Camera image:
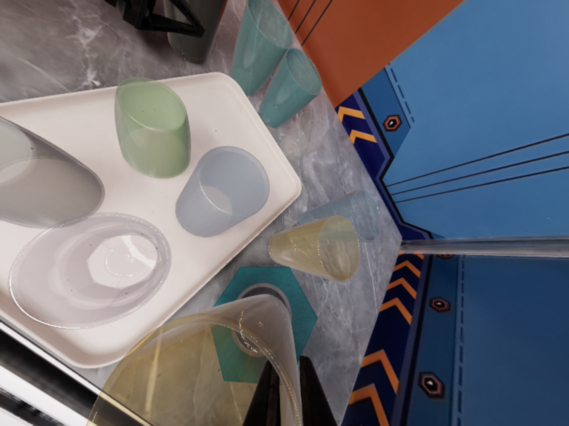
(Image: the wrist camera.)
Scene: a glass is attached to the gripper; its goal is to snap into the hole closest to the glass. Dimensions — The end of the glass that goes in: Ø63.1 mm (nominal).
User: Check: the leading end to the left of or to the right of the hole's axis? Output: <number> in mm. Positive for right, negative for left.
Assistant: 7

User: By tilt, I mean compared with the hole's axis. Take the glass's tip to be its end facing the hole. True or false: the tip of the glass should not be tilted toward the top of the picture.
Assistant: True

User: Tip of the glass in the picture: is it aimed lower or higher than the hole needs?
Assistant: higher

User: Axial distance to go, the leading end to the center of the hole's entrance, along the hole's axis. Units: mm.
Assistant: Unclear when looking along the axis: probably 0 to 13 mm. A look from the side would settle it.
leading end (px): [264, 322]
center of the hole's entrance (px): [260, 316]
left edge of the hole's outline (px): [234, 316]
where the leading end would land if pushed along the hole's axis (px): [266, 321]

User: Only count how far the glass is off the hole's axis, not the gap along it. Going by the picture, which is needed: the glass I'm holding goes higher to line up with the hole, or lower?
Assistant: higher

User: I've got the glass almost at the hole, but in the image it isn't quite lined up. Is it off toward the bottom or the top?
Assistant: bottom
